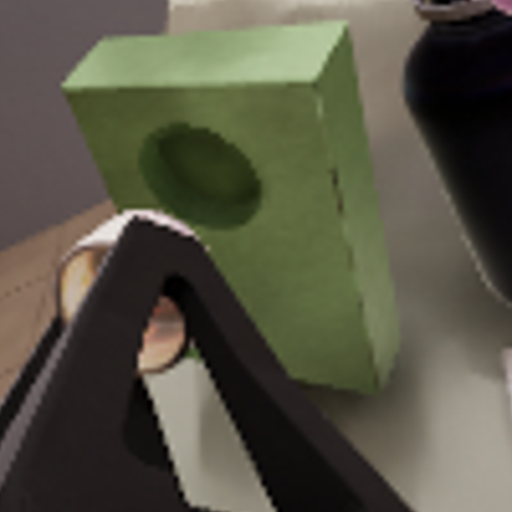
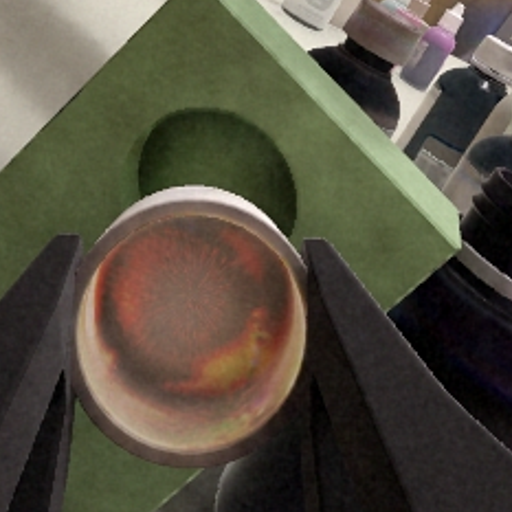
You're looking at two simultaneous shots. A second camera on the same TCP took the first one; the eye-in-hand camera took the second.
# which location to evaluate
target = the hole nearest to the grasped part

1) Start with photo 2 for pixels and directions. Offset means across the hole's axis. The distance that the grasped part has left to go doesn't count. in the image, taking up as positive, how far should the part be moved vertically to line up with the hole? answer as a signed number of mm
+2.1 mm

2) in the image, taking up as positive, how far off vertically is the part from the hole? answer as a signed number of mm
-2.1 mm

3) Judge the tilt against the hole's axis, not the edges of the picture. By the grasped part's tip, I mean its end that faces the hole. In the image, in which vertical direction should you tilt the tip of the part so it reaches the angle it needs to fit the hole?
Up

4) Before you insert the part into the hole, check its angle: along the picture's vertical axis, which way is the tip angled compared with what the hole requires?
Down

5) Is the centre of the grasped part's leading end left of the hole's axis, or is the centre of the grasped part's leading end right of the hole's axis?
Right
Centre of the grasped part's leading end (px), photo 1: (155, 271)
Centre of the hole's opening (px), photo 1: (198, 179)
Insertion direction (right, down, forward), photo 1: [0.45, -0.70, 0.55]
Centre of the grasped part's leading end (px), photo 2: (192, 292)
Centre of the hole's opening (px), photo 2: (206, 197)
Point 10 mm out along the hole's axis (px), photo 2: (189, 216)
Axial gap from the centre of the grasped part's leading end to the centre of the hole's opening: 33.0 mm
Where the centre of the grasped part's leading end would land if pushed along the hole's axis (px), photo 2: (245, 213)
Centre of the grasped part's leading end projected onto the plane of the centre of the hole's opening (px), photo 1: (219, 169)

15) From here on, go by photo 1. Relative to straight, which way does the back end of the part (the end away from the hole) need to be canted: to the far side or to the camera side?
Far side

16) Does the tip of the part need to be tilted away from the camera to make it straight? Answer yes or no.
no
